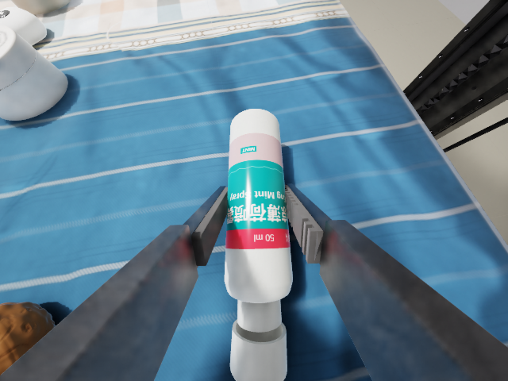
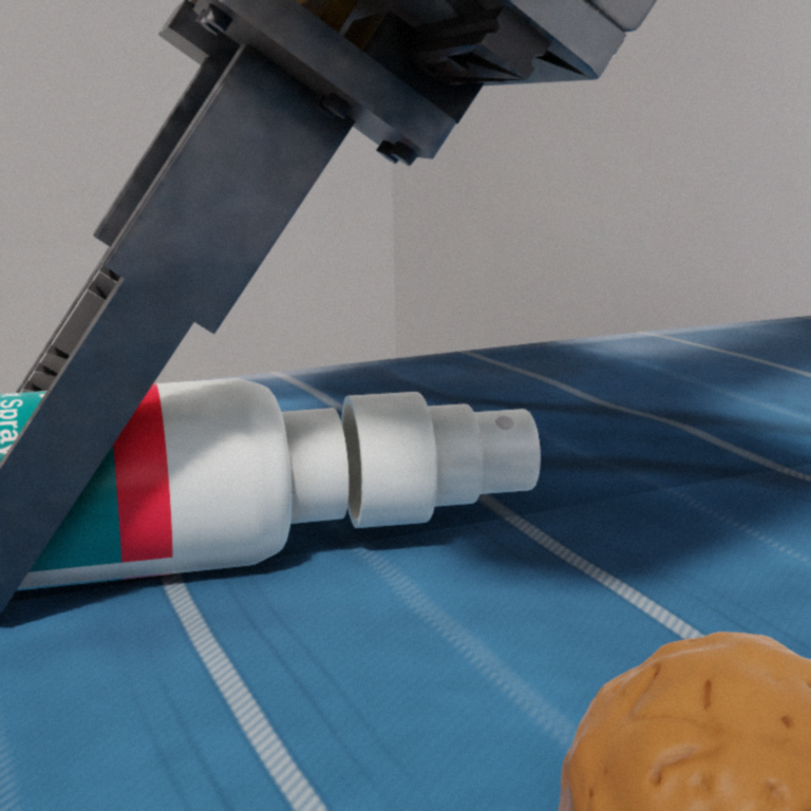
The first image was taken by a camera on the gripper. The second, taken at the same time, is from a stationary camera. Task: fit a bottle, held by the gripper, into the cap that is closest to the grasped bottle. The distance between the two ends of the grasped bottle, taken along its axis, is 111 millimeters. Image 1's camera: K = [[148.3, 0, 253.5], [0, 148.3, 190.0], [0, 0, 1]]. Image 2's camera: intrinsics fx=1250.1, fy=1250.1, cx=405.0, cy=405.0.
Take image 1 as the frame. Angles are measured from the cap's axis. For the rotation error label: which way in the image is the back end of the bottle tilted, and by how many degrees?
Left, 3°

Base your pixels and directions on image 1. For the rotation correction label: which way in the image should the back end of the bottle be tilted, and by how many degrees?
Right, 3°
